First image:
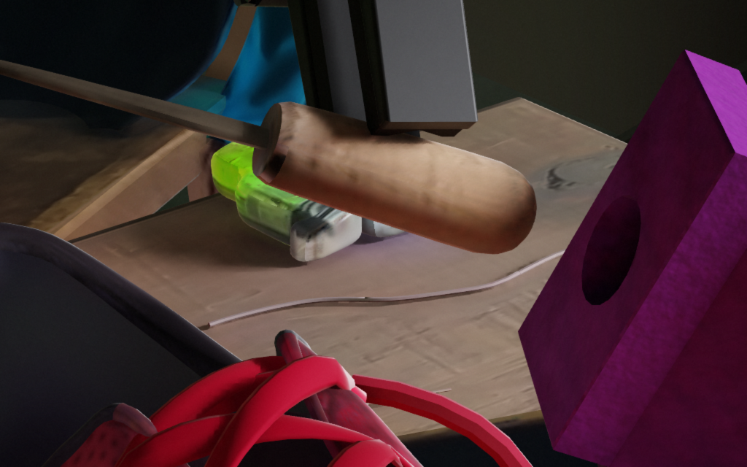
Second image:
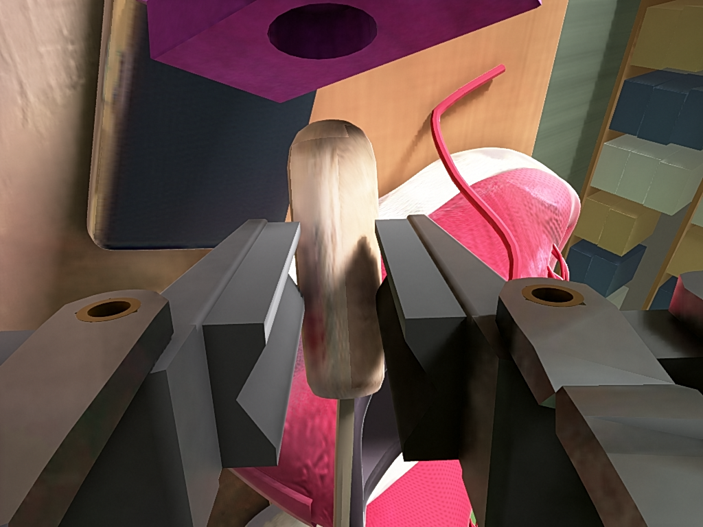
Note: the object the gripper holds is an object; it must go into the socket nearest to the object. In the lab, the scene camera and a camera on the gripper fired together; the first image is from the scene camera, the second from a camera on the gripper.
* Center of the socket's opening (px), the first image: [610, 250]
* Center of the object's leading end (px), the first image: [528, 219]
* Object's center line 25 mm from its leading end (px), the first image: [433, 190]
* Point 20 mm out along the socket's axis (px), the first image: [537, 225]
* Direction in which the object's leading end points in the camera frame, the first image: [0.90, 0.27, 0.33]
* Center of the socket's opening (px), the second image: [323, 34]
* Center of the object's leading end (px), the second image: [329, 123]
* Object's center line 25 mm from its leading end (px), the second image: [335, 222]
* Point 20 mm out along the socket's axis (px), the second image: [328, 113]
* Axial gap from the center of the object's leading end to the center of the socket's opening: 2.3 cm
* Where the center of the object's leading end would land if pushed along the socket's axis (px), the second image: [322, 33]
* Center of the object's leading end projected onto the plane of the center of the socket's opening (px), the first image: [610, 248]
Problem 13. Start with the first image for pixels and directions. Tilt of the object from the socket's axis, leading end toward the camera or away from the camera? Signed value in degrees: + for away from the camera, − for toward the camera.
1
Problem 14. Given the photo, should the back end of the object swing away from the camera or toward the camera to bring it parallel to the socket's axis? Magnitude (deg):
Away, 1°
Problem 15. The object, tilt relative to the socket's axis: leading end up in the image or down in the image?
Up
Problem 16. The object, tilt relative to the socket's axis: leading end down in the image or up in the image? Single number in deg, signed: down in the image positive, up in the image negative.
-2
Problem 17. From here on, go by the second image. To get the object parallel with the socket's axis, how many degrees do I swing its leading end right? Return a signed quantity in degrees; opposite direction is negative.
0
